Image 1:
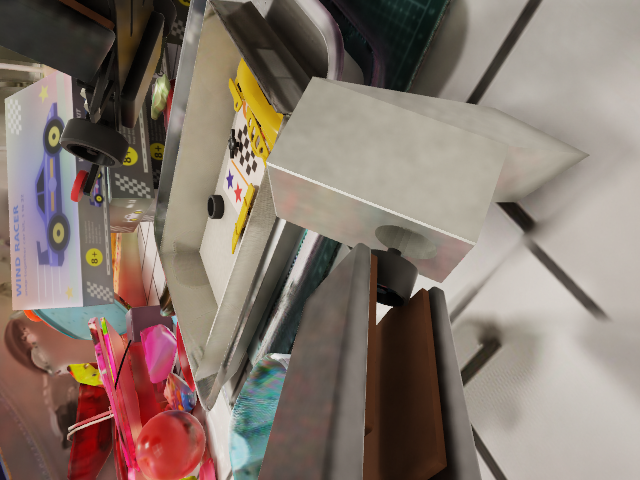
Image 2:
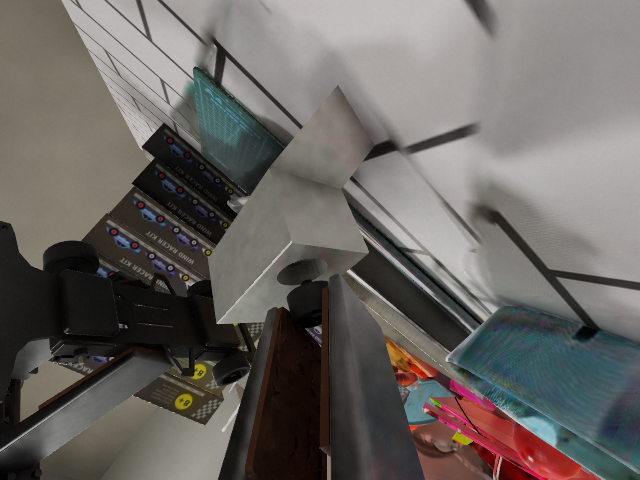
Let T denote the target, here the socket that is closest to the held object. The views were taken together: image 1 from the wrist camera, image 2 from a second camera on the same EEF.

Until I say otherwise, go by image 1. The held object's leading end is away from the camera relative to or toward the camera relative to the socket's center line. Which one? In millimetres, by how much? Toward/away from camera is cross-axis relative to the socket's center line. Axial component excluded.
Away, 2.0 mm
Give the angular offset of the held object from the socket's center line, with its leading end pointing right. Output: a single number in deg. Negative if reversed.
-1.1
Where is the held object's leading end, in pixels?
(394, 251)
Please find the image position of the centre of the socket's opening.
(405, 242)
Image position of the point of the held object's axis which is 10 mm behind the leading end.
(382, 283)
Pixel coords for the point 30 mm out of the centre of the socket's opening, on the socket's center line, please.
(364, 345)
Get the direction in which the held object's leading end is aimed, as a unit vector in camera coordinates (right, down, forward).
[0.38, -0.85, 0.35]
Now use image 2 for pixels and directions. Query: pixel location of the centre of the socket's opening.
(302, 272)
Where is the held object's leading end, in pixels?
(306, 282)
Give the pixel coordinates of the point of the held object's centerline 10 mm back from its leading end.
(314, 309)
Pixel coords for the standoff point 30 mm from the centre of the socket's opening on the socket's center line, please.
(329, 362)
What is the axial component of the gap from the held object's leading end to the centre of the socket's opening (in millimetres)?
2.7 mm
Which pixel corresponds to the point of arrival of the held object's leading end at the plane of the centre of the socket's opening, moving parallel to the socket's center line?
(304, 275)
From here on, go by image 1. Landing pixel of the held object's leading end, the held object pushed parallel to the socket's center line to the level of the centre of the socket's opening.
(398, 243)
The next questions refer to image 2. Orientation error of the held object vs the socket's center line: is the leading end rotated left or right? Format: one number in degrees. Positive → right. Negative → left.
-0.4
